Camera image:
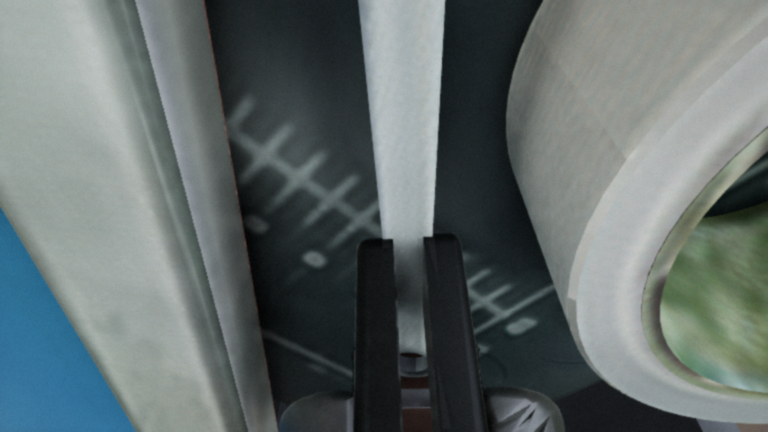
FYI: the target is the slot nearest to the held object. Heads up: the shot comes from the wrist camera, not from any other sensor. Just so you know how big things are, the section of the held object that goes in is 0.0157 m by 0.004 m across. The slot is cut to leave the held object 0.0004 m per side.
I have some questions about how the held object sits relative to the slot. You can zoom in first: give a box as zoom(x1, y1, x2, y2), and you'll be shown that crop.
zoom(300, 172, 560, 432)
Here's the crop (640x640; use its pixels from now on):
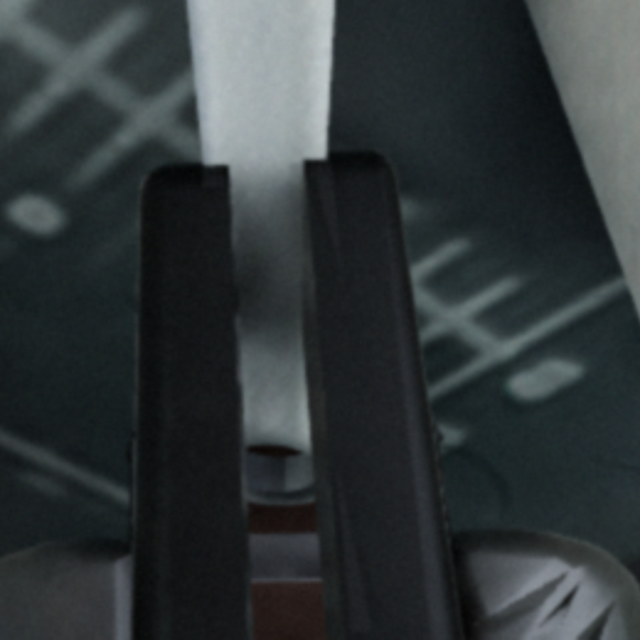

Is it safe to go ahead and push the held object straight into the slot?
Not yet. Tilt the held object's tail end 6° away from the camera, pivoting on its leading end. Twist it 6° counterclockwise, as seen from its tail end. Move the held object 6.8 mm toward the camera. Then slide it straight in.

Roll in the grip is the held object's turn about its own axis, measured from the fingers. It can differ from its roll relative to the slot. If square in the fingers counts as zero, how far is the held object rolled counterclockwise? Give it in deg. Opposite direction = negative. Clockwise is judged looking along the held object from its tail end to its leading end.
-6
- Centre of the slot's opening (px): x=270, y=557
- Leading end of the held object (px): x=271, y=487
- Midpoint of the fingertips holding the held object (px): x=267, y=225
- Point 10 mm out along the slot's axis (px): x=269, y=506
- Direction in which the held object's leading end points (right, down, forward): [0.05, 0.70, 0.71]
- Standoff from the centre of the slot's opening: 2.4 mm
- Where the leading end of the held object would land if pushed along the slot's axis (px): x=272, y=499
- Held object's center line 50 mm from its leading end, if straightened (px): x=270, y=144
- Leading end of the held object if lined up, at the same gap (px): x=270, y=545
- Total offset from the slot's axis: 6.8 mm
